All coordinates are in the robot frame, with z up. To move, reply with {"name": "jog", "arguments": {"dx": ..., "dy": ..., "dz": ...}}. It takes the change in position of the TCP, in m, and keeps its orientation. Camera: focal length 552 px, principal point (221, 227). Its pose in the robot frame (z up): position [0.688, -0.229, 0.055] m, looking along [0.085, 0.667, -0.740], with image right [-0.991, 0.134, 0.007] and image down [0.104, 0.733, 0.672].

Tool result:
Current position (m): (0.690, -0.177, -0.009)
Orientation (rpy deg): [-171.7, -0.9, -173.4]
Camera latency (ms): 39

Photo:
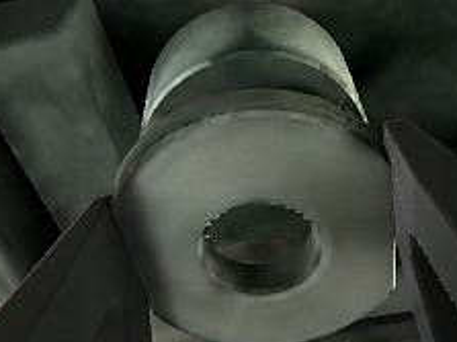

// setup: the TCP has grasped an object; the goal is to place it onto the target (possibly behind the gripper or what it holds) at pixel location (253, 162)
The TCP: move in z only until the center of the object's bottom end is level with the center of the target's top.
{"name": "jog", "arguments": {"dx": 0.000, "dy": 0.000, "dz": -0.014}}
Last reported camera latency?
39 ms
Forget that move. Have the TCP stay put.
{"name": "jog", "arguments": {"dx": 0.000, "dy": 0.000, "dz": 0.000}}
